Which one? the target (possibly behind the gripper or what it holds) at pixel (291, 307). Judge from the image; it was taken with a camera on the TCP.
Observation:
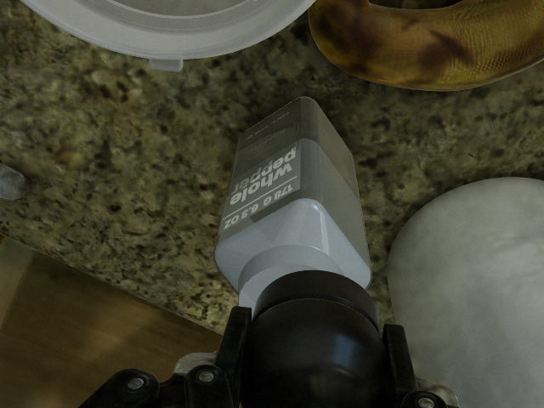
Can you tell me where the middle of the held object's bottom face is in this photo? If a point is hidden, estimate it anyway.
[315, 318]
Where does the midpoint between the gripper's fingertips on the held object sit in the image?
[315, 334]
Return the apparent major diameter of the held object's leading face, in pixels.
124
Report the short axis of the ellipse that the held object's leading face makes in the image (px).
92
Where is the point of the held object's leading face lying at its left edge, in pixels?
[253, 315]
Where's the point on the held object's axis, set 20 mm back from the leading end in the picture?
[313, 358]
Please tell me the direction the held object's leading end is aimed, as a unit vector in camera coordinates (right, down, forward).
[0.10, -0.53, 0.84]
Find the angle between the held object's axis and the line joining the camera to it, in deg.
44
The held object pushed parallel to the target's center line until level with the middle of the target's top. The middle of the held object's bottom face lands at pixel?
[315, 310]
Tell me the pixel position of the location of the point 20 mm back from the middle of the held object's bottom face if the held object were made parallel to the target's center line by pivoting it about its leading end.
[317, 358]
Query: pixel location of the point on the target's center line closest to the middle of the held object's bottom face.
[291, 315]
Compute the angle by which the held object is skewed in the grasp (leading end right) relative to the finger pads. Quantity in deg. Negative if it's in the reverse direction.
-1
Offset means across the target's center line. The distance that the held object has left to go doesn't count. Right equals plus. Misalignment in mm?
9.3 mm
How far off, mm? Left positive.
-9.3 mm
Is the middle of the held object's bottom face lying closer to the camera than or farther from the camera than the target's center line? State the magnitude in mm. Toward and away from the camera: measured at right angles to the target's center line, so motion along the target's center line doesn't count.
1.5 mm farther
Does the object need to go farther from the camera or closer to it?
Closer to the camera, by 1.5 mm.
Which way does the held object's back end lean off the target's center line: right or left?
Left
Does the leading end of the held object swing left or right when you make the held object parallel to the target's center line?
Left
